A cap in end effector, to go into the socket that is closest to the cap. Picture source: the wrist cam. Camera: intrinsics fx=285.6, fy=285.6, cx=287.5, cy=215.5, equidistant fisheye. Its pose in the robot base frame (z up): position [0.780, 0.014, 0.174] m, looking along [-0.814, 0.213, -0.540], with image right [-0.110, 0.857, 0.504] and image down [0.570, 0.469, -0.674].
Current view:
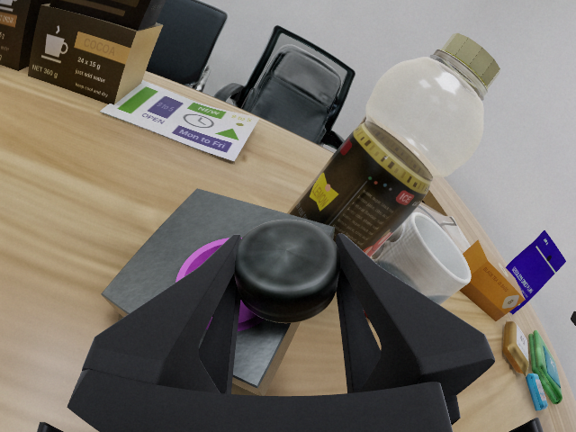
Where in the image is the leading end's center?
[286, 280]
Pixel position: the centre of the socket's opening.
[229, 280]
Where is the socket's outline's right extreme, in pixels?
[277, 270]
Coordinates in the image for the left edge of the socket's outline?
[182, 288]
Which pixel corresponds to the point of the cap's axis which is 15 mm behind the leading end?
[286, 256]
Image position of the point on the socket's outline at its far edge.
[224, 243]
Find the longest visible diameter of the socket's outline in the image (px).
97 px
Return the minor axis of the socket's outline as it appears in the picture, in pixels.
80 px
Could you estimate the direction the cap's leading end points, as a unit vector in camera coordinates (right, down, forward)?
[0.01, 0.78, 0.63]
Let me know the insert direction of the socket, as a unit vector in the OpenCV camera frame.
[0.03, 0.72, 0.69]
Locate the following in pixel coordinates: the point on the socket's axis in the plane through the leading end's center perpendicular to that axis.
[224, 266]
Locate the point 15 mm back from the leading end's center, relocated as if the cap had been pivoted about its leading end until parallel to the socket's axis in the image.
[285, 258]
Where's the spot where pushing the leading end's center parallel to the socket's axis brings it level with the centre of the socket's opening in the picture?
[287, 293]
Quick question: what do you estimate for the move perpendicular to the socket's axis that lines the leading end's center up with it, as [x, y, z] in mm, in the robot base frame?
[-4.2, -24.5, -13.9]
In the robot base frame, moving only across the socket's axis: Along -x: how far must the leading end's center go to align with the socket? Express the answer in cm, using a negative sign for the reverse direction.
0.4
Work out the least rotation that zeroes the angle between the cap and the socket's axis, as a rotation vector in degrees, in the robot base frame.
[0, 4, 3]
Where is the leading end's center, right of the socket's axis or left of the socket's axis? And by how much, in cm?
right, 2.5 cm
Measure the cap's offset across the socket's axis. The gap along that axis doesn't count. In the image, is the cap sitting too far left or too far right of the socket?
Right
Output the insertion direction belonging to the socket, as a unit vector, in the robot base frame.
[-0.16, 0.51, -0.85]
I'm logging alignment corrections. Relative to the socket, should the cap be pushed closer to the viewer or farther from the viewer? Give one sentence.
It should be pushed farther from the viewer.
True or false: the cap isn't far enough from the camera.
True
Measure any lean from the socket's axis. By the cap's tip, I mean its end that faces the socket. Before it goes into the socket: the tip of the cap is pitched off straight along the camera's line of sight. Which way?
Toward the lens
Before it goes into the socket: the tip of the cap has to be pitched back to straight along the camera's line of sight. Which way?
Away from the lens
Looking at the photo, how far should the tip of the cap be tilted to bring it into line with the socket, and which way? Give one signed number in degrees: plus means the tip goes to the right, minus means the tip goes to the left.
2°
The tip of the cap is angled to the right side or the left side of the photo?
It is angled to the left side.
